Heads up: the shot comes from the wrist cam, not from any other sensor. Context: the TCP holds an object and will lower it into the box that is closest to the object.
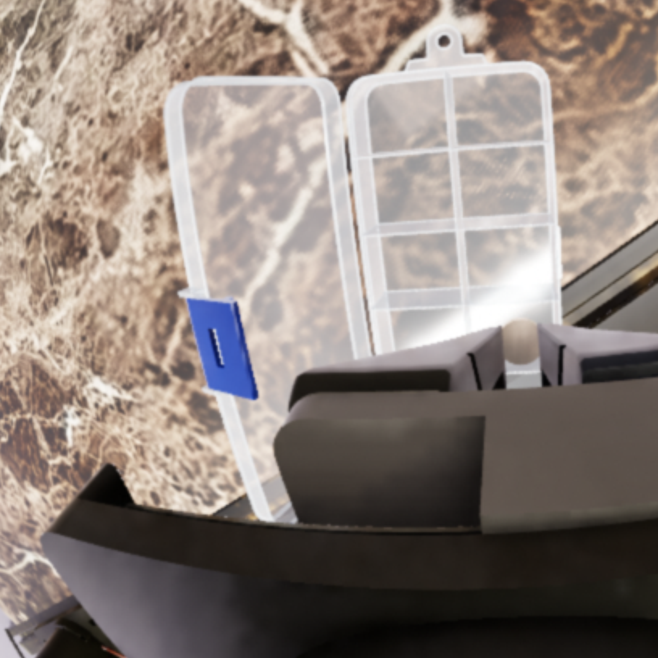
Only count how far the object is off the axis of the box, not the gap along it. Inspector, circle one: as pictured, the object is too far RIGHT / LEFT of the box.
Right

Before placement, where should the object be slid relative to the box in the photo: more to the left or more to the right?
It should be slid more to the left.

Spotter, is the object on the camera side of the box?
No

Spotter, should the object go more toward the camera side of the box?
Yes

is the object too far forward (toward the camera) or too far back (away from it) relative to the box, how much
too far back, 10.2 mm
